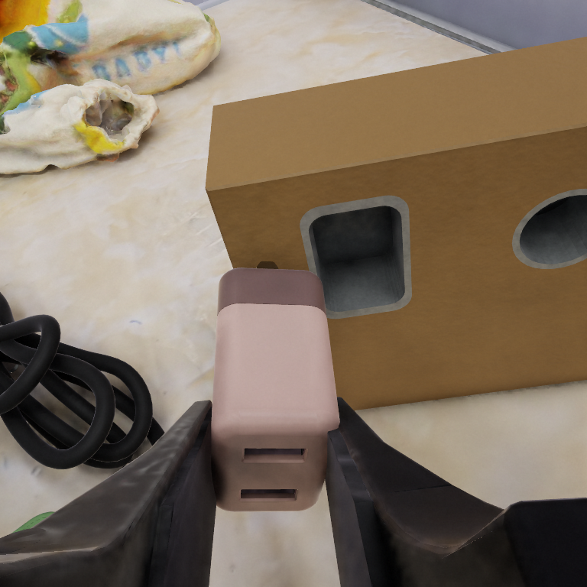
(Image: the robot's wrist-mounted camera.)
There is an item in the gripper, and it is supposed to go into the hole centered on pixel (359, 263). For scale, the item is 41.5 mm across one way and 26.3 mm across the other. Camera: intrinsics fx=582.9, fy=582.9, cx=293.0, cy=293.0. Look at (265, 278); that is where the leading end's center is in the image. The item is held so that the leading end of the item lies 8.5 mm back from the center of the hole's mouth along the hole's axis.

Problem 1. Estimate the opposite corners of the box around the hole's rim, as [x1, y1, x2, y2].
[305, 202, 405, 314]
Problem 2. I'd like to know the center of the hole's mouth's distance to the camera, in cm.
18.1 cm
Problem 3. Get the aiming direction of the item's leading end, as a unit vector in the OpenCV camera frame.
[-0.05, -0.71, 0.70]
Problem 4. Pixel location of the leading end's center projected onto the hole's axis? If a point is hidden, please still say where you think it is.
(363, 283)
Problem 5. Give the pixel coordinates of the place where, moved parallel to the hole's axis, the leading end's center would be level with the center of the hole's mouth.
(265, 258)
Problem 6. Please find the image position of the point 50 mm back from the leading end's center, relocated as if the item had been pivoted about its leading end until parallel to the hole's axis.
(268, 430)
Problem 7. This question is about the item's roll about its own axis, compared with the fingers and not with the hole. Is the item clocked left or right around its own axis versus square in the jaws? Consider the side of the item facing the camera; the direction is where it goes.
Right
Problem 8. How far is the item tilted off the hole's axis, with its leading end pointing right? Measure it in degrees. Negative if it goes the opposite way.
-0.5
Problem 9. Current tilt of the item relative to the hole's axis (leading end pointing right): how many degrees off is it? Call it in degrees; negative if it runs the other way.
-0.5
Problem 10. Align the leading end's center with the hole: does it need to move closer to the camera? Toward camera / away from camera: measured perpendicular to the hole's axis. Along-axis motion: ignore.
No
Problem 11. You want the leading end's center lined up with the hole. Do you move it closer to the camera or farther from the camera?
Farther
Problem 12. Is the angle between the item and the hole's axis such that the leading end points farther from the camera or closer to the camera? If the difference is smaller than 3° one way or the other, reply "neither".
neither
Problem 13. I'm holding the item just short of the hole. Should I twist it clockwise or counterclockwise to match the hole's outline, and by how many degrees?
Counterclockwise, 15.6 degrees.
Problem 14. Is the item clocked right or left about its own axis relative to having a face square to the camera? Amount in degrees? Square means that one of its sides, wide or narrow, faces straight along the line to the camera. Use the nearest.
Right, 5.0°
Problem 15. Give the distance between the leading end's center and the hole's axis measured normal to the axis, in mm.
29.1 mm
